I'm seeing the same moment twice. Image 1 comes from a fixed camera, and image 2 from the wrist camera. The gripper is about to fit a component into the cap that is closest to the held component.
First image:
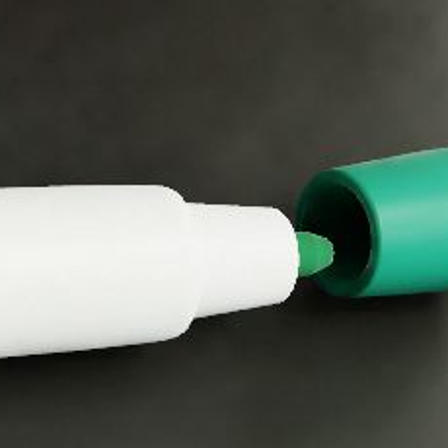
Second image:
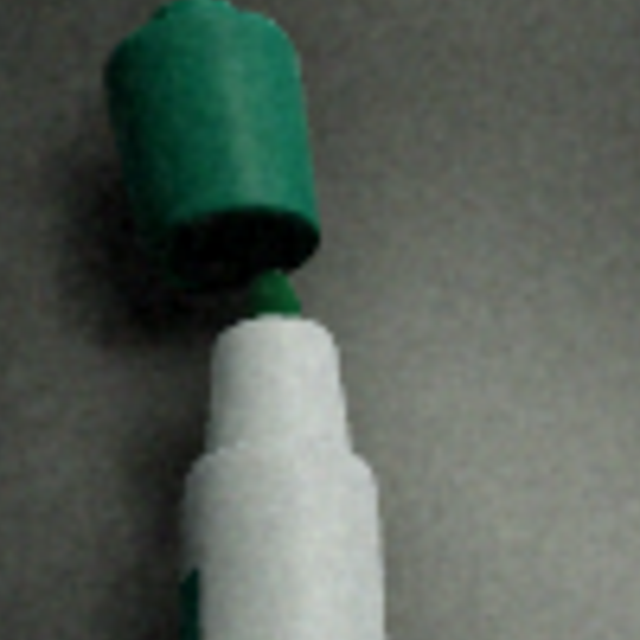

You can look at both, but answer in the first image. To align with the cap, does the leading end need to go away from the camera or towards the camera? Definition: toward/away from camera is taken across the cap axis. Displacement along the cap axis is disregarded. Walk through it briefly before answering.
The first image: leading end at [327, 252], cap at [334, 234]
The second image: leading end at [272, 278], cap at [233, 252]
Let g be the gap along the axis, d the offset away from the first image's camera, and s the offset downward in the first image
s ≈ 2.0 mm
In the first image it looks 1.1 mm out along the axis: 0.8 g + 0.6 d = 1.1
In the second image it looks 3.2 mm across the axis (right is positive): -0.8 d + 0.6 s = 3.2
Solving: g = 3.2 mm, d = -2.5 mm
So: away

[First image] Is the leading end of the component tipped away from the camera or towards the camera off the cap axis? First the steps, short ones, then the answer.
If it were straight, the component would be seen about 54° from end-on
It's seen about 58° from end-on
Its rear end leans 58 - 54 = 4° away from the camera, so its leading end points towards the camera
So: towards
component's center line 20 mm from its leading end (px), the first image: [175, 261]
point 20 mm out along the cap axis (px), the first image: [194, 252]
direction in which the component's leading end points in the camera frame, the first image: [0.91, -0.04, 0.42]
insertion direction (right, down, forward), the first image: [0.87, -0.09, 0.49]
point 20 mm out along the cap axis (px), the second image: [259, 439]
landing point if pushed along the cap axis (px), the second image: [267, 248]
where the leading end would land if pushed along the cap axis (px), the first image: [349, 249]
